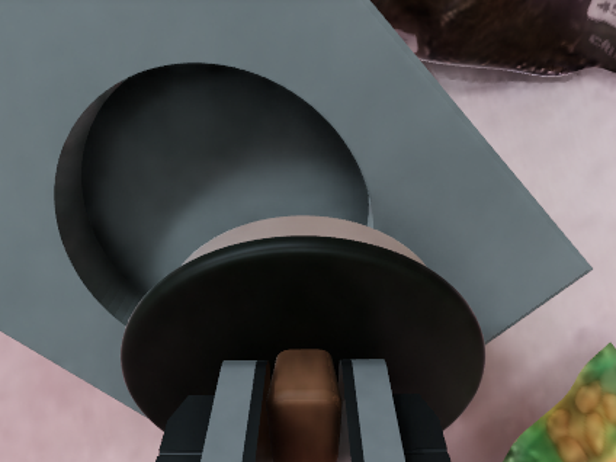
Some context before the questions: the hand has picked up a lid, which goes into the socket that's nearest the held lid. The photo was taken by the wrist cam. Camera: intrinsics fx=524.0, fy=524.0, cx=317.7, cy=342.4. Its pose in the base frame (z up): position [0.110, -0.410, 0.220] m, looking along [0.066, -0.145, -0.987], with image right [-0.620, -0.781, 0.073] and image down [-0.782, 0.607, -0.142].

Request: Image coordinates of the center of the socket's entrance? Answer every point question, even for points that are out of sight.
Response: (216, 238)
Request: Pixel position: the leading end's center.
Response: (304, 329)
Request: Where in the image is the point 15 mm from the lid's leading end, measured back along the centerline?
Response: (304, 394)
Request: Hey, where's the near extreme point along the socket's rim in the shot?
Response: (241, 69)
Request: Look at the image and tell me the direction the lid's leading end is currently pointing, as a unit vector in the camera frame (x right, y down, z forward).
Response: [-0.02, -0.75, 0.67]
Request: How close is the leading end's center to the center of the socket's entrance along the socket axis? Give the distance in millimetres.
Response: 20.2 mm
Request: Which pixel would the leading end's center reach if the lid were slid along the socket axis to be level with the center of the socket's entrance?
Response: (307, 276)
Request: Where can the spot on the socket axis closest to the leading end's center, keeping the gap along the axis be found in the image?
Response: (197, 287)
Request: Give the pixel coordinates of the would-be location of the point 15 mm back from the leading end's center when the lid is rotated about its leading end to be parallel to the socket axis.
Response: (301, 381)
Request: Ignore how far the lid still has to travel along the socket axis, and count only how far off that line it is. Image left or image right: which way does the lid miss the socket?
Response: Image right
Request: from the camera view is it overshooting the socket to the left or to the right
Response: to the right
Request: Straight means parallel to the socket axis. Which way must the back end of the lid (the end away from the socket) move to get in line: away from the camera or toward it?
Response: Toward it
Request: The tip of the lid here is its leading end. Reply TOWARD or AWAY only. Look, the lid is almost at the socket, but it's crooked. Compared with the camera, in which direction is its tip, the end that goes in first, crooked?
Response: TOWARD
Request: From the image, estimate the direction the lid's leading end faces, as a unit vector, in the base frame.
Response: [0.64, -0.54, -0.55]
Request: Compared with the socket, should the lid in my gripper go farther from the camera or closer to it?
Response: It should go closer to the camera.
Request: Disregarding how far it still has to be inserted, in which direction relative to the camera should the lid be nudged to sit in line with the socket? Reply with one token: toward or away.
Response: toward
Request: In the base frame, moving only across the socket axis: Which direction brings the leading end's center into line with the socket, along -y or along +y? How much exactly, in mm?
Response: 11.1 mm +y
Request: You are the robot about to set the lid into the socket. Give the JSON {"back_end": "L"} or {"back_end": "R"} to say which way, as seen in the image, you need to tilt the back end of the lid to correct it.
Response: {"back_end": "L"}
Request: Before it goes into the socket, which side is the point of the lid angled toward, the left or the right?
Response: It's angled toward the left.
